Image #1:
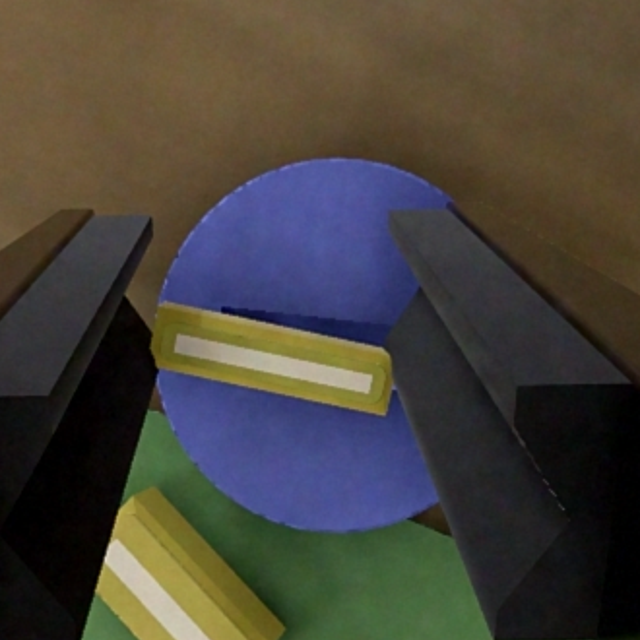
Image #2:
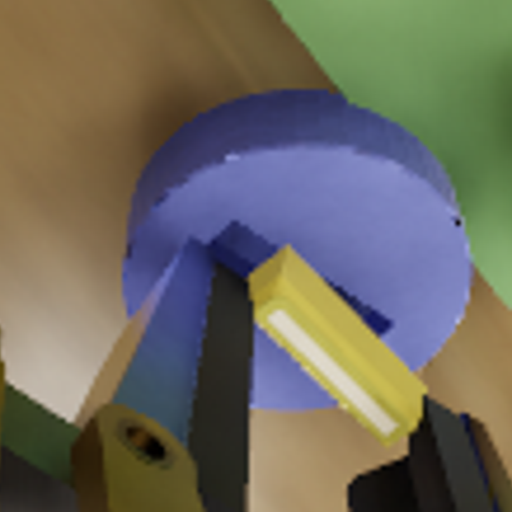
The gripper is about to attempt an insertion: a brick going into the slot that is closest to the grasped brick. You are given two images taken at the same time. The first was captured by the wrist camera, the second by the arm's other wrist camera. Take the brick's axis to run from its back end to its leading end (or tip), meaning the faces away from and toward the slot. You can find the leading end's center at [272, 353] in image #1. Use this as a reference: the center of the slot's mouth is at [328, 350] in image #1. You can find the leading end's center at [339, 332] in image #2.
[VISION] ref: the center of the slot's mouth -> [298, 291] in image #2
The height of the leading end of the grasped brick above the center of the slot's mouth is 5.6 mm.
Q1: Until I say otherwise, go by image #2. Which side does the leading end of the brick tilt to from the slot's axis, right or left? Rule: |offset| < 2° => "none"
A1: Right
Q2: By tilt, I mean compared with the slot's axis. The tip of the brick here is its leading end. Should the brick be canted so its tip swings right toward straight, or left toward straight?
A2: Left
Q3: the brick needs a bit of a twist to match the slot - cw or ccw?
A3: ccw
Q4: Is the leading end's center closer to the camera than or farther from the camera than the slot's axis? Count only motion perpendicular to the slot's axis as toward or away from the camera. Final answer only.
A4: Farther
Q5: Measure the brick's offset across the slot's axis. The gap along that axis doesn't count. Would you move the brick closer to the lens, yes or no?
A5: Yes
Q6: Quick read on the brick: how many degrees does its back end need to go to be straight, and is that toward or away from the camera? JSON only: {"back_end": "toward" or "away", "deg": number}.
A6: {"back_end": "away", "deg": 13}
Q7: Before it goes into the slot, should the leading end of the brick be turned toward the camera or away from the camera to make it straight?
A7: toward
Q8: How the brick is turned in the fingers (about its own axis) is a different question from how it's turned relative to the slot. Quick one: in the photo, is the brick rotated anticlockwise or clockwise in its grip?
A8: It's rotated clockwise in its grip.
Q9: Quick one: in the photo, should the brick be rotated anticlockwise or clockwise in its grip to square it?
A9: It should be rotated anticlockwise in its grip.
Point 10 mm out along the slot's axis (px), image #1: [315, 351]
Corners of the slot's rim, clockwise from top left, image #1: [221, 306], [449, 331], [440, 395], [215, 367]
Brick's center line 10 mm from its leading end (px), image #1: [273, 362]
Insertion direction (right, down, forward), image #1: [0.23, -0.12, 0.97]
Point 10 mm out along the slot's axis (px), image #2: [302, 335]
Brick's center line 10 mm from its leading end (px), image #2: [335, 367]
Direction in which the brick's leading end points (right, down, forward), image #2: [0.06, -0.35, 0.93]
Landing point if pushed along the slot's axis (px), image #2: [336, 308]
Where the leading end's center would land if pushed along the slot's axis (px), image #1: [281, 352]
